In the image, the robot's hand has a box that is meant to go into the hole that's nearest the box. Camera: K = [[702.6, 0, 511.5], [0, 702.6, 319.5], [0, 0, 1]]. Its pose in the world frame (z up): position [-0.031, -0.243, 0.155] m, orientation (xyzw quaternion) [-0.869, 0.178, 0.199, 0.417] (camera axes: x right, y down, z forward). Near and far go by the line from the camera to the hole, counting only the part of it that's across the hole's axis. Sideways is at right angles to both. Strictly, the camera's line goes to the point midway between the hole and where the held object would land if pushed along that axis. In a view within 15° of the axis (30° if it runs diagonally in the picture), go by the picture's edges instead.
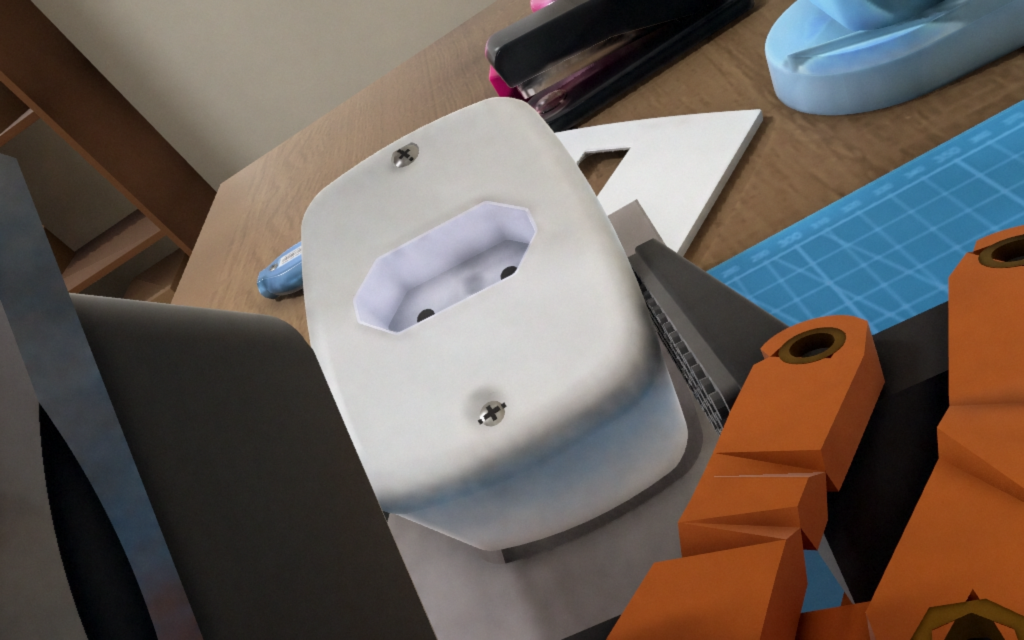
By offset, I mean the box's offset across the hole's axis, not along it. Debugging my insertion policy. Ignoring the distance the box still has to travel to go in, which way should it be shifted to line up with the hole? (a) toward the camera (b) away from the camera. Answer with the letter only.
b

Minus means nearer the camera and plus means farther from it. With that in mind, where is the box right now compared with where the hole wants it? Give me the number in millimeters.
-1.3 mm

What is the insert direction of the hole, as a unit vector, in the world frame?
[0.00, 0.00, -1.00]

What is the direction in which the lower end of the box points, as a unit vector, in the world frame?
[-0.08, 0.32, -0.94]

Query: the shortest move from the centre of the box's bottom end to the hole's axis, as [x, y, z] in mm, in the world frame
[0.6, 1.5, 0.0]

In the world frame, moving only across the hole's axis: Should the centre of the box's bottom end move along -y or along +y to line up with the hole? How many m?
+y, 0.0015 m

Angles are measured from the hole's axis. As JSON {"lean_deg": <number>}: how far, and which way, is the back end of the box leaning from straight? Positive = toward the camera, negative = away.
{"lean_deg": 19}

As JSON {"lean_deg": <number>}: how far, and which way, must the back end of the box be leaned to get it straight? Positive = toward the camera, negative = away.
{"lean_deg": -19}

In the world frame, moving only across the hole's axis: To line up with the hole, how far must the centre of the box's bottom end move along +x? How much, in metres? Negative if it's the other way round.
0.0006

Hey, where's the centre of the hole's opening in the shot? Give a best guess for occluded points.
(554, 397)

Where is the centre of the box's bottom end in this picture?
(527, 369)

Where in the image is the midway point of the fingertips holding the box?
(506, 358)

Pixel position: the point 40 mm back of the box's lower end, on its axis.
(458, 285)

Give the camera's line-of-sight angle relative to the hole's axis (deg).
48°

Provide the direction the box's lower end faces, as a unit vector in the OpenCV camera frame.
[0.35, 0.46, 0.81]

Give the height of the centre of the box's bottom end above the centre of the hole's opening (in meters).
0.0135 m

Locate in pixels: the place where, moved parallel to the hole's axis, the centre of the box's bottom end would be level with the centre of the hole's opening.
(553, 402)

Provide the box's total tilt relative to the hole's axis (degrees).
19°
